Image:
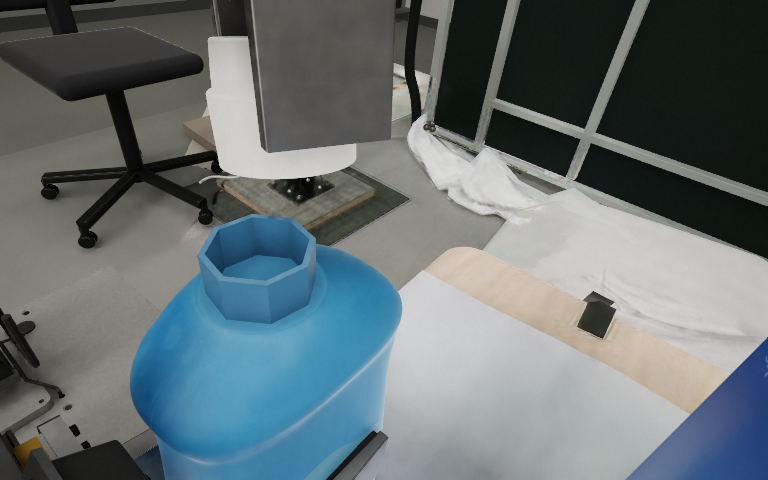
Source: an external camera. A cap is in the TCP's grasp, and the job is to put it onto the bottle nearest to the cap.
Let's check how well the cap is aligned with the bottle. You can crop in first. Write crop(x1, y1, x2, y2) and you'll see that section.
crop(150, 70, 440, 360)
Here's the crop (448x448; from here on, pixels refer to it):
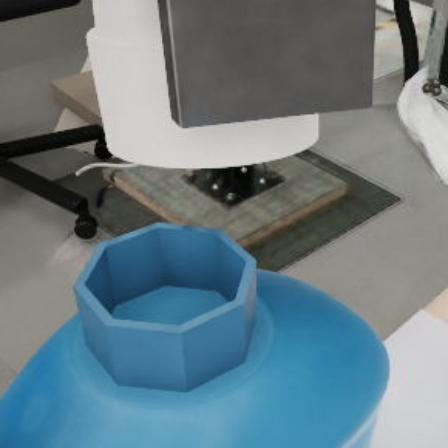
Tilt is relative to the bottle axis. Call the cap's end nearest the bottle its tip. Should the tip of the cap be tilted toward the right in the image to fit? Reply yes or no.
no
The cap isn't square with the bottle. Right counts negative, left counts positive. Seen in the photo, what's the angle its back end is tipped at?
2°
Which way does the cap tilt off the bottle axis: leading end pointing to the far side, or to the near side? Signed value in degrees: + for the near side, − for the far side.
13
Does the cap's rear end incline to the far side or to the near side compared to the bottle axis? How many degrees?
far side, 13°
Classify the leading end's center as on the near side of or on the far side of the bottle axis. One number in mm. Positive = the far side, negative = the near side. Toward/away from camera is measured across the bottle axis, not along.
12.5
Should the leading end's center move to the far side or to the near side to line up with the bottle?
near side
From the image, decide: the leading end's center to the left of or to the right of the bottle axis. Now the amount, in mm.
right, 8.3 mm
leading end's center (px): (215, 136)
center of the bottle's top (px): (168, 272)
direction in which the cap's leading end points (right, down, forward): [0.00, 0.90, 0.43]
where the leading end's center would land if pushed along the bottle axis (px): (219, 221)
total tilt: 13°
